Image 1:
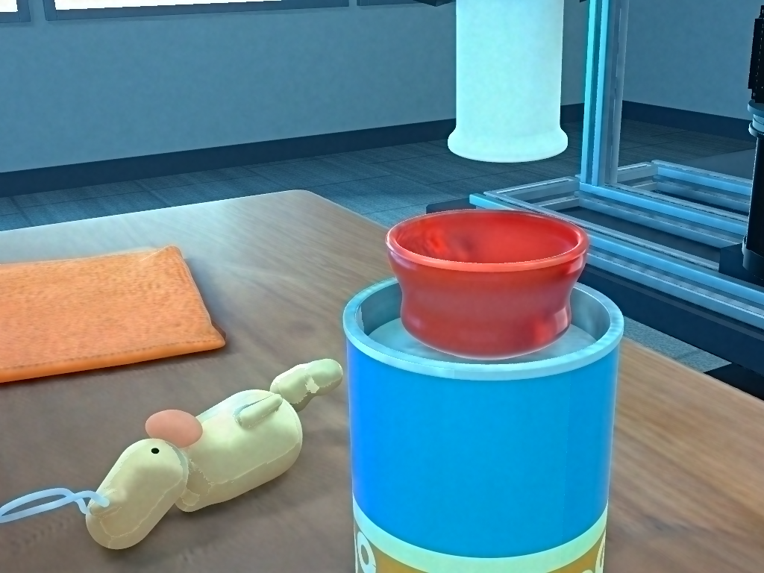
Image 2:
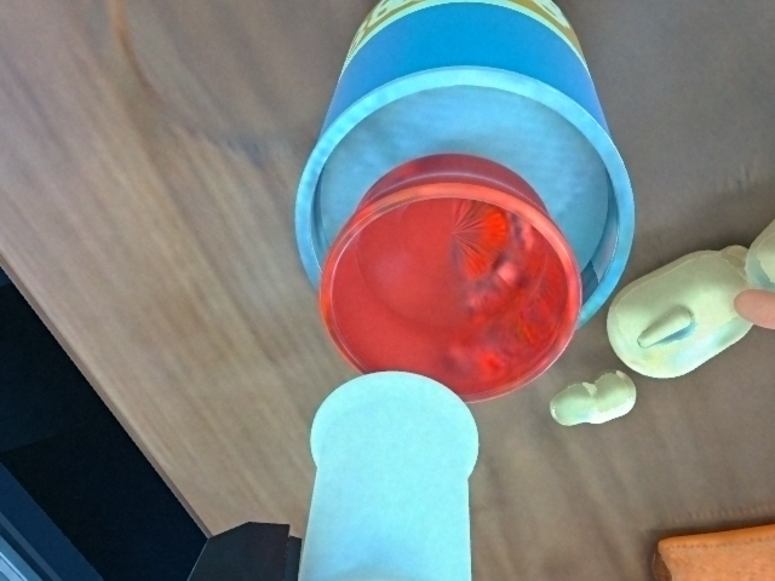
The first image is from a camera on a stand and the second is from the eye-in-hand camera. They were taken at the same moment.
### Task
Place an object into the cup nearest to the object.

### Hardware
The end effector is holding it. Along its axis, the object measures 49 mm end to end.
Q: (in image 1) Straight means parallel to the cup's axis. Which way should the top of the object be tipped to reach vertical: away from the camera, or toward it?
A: away
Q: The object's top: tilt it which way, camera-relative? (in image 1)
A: Away from the camera.
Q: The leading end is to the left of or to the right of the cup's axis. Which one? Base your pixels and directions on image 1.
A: Right
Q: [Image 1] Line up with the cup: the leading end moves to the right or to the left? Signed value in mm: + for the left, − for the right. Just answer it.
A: 4.6
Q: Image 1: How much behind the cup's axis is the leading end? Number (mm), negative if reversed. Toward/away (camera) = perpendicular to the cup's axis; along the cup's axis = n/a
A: 18.8
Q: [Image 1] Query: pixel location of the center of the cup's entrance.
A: (486, 233)
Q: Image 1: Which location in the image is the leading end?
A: (507, 146)
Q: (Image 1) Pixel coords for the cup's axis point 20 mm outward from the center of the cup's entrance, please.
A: (487, 149)
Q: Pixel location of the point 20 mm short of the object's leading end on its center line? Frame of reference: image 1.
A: (508, 64)
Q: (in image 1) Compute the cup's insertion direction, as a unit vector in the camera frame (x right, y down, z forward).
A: [0.02, 0.94, 0.34]
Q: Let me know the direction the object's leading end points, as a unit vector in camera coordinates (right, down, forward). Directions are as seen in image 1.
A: [0.04, 0.91, 0.41]
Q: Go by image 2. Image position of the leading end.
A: (394, 439)
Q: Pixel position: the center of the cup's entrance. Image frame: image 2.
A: (449, 305)
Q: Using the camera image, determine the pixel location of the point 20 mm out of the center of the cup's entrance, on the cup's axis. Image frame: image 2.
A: (447, 373)
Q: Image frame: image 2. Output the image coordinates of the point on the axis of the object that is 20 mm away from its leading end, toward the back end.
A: (389, 518)
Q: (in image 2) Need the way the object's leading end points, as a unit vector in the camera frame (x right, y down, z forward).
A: [0.05, -0.48, 0.88]
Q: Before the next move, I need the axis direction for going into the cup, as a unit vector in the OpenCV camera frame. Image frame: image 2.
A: [0.07, -0.54, 0.84]
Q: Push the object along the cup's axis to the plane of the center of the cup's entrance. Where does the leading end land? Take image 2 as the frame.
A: (400, 378)
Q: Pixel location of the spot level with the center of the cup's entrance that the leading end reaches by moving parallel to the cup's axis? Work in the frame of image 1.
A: (505, 213)
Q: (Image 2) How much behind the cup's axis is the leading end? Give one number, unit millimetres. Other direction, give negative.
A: 17.6
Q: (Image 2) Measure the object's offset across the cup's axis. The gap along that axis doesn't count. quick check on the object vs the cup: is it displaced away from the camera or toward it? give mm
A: away from the camera, 17.6 mm
